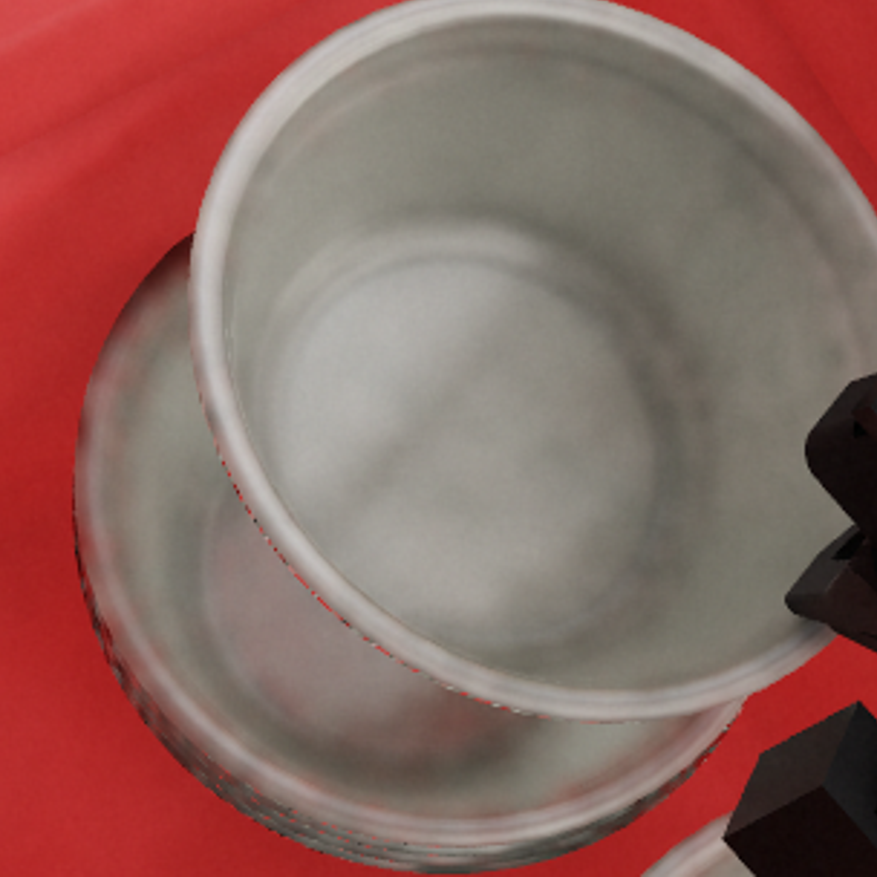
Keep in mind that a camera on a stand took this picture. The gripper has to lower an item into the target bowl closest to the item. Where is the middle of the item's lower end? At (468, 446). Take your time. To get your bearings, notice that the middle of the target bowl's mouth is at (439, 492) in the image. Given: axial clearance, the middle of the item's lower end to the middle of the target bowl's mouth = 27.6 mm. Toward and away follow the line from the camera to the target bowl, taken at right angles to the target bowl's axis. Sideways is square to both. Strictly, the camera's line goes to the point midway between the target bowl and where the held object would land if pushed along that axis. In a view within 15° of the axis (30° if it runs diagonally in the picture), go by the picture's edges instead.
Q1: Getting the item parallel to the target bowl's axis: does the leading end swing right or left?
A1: right
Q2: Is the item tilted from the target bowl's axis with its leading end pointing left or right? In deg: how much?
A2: left, 8°
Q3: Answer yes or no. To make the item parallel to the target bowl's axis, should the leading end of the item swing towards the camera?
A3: no
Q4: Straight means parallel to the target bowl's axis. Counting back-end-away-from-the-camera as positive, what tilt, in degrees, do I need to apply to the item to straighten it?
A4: -5 degrees
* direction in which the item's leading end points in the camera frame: [-0.31, 0.37, 0.87]
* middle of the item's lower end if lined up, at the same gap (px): (463, 444)
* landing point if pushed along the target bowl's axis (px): (444, 493)
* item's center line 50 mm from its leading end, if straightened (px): (516, 353)
